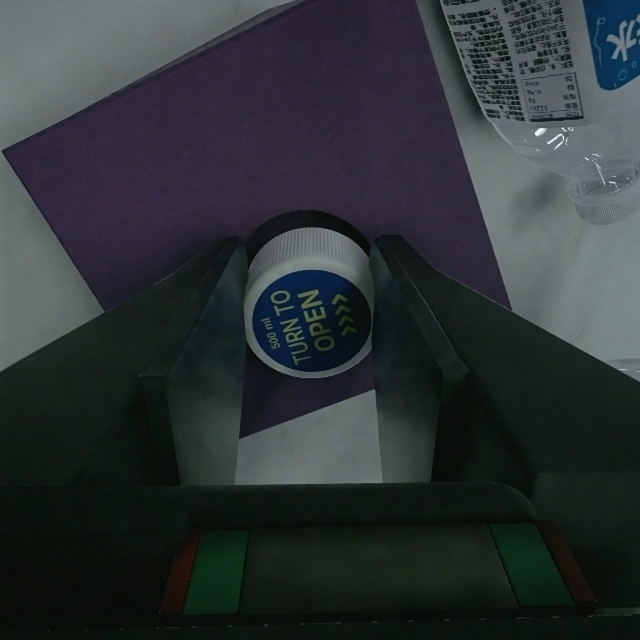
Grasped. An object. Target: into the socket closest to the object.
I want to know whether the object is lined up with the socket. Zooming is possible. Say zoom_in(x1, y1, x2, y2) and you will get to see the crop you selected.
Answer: zoom_in(190, 150, 440, 400)
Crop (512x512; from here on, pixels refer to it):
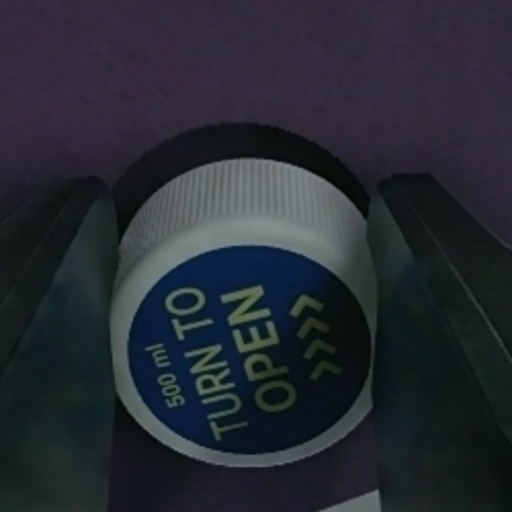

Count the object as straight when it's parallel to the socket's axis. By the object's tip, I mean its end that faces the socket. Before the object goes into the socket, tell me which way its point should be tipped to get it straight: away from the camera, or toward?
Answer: Away

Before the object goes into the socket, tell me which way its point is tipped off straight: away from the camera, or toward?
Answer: Toward

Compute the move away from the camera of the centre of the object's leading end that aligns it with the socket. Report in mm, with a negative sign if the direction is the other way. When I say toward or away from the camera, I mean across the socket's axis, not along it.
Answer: 0

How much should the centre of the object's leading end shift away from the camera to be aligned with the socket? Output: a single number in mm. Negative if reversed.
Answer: 0
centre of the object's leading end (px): (248, 283)
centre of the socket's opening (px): (238, 269)
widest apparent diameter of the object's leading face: 266 px
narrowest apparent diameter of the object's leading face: 236 px
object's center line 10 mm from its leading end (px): (249, 326)
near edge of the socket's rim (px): (241, 122)
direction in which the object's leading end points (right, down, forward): [-0.02, -0.51, 0.86]
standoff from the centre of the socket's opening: 4 mm
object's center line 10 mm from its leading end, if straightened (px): (248, 317)
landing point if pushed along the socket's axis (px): (248, 270)
